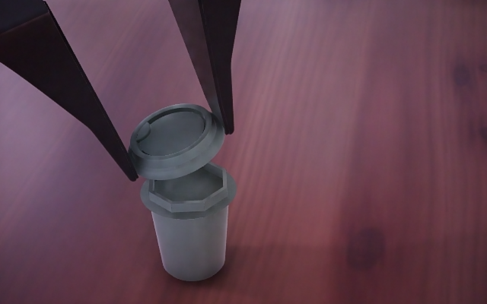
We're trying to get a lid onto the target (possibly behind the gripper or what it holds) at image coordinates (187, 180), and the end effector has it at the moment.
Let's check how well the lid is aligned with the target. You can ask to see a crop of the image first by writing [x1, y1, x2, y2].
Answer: [100, 80, 250, 230]
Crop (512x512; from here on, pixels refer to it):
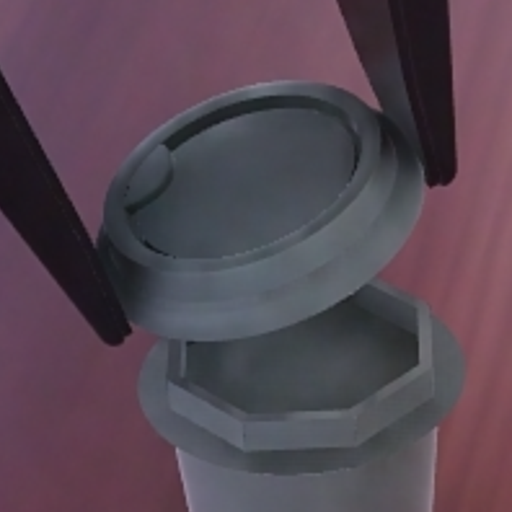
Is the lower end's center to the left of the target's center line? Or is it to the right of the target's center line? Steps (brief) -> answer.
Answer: Lower end at (262, 224), target at (299, 341)
Gap along the axis ≈ 14.0 mm
Pushed straight on, it lands at (271, 332)
Its miss has a component of 27.0 px to the left
Scale that way ≈ 9.28 px/mm
Offset = 27.0 / 9.28 = 2.9 mm
Final answer: Left
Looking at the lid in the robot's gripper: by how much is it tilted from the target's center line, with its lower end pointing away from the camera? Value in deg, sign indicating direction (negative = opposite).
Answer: 5
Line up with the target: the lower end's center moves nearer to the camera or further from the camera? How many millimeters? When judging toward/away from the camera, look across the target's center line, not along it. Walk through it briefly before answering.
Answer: Lower end at (262, 224), target at (299, 341)
Gap along the axis ≈ 14.0 mm
Pushed straight on, it lands at (271, 332)
Its miss has a component of 11.1 px further from the camera
Scale that way ≈ 5.29 px/mm
Offset = 11.1 / 5.29 = 2.1 mm
Final answer: 2.1 mm nearer
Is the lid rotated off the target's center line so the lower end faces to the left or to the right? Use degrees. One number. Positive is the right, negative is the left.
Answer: 15
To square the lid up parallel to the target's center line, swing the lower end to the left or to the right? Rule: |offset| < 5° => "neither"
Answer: Left
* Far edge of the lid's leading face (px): (252, 125)
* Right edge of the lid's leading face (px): (425, 177)
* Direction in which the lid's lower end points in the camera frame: [0.27, 0.74, 0.62]
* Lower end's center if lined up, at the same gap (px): (291, 232)
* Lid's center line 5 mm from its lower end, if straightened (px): (259, 184)
